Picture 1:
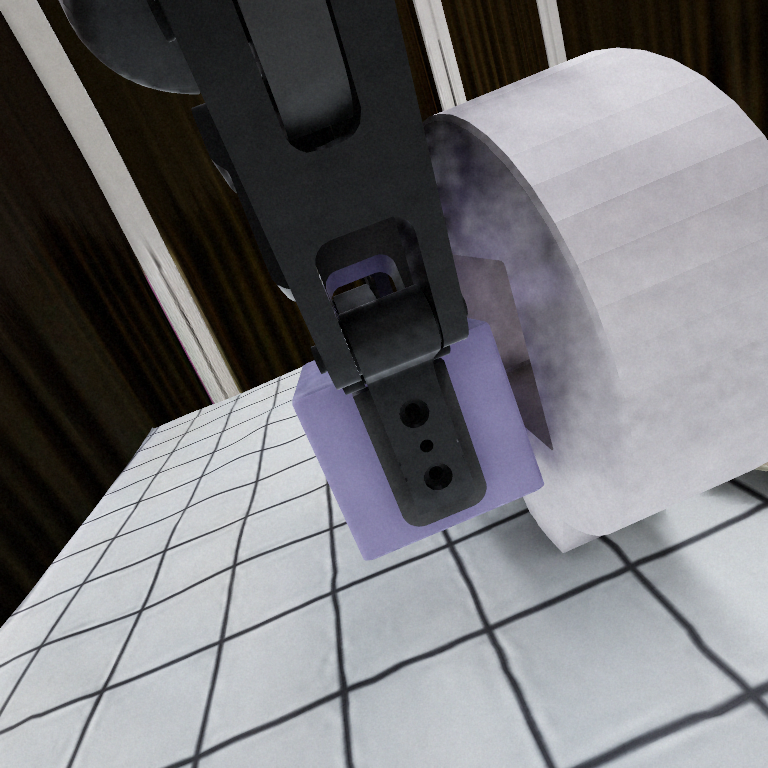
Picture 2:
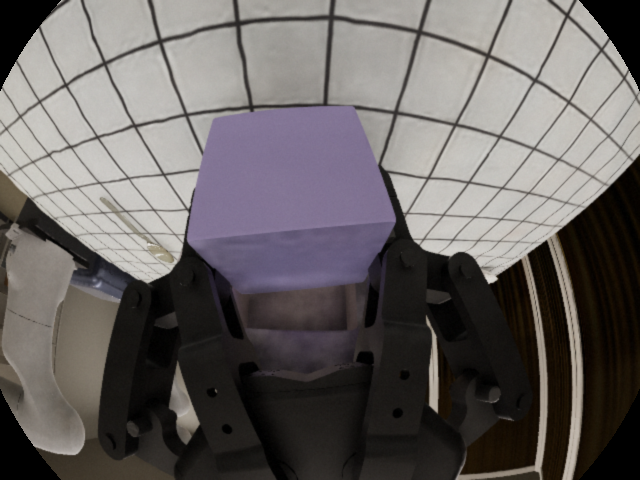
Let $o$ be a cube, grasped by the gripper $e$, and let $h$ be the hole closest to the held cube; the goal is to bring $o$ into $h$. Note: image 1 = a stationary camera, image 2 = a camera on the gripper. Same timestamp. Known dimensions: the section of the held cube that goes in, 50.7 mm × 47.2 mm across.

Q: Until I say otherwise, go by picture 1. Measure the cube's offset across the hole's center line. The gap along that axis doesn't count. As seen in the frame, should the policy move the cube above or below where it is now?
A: Above
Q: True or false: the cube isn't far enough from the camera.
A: False
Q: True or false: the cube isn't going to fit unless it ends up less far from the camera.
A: True
